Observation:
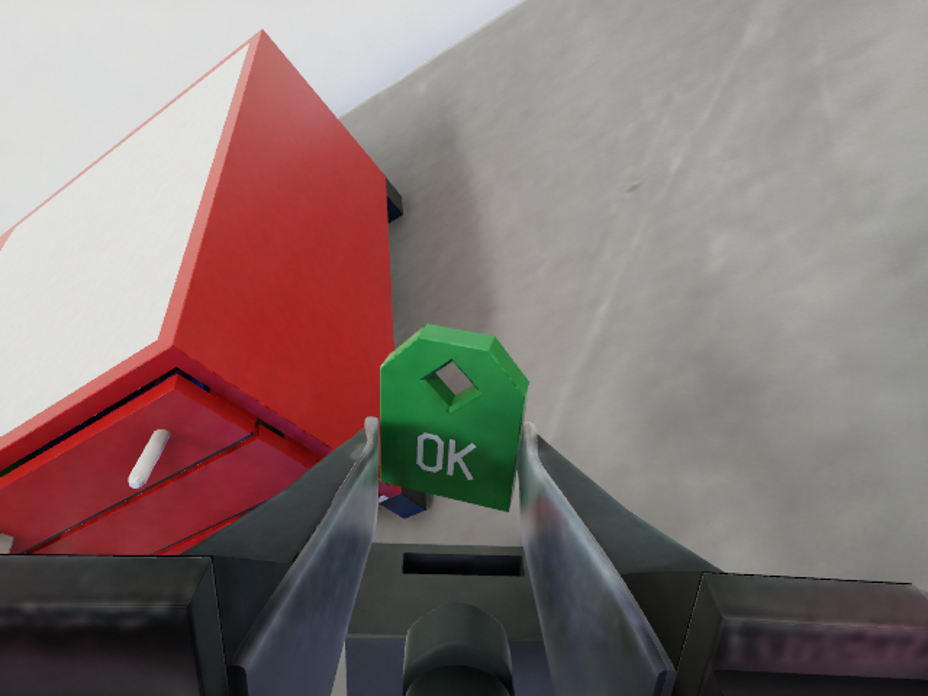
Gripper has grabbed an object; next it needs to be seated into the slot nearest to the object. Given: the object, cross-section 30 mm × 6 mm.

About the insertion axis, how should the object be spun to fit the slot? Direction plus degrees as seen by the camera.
CCW 16°
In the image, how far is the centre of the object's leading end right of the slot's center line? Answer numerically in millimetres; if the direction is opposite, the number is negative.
-5.3
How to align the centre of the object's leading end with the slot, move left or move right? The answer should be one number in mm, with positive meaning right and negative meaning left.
5.3
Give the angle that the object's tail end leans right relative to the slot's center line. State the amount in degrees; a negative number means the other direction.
1
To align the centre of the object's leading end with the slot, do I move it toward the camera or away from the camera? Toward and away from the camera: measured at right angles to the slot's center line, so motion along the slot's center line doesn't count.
away
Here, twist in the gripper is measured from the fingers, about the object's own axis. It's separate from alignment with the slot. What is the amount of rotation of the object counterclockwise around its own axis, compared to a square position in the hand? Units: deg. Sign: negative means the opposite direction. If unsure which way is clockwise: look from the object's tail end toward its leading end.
-15
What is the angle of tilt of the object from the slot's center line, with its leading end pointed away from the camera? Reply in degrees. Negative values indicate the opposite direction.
5
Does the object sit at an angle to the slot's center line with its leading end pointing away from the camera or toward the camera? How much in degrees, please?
away, 5°
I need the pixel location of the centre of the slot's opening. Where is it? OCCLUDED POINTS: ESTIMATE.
(463, 564)
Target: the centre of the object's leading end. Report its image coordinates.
(446, 488)
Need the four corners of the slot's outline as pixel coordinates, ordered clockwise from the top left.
(403, 552), (522, 555), (525, 576), (401, 573)
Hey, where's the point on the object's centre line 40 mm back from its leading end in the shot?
(457, 336)
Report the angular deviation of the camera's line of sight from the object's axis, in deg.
47°
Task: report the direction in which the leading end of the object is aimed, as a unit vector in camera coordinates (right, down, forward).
[-0.06, 0.86, 0.51]
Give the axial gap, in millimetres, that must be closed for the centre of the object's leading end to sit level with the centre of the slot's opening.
28.2 mm
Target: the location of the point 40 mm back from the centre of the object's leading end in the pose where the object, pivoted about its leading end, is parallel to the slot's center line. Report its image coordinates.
(456, 328)
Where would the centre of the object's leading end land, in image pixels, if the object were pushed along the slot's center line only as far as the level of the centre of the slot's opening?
(441, 579)
